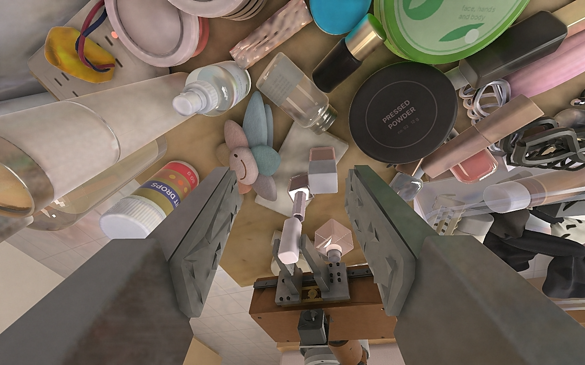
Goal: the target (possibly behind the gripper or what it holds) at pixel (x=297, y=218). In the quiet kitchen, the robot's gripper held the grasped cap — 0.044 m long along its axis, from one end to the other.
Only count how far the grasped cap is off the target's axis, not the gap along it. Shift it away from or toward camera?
Toward
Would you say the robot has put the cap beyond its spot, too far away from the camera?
Yes
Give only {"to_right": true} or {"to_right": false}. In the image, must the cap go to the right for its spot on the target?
{"to_right": true}
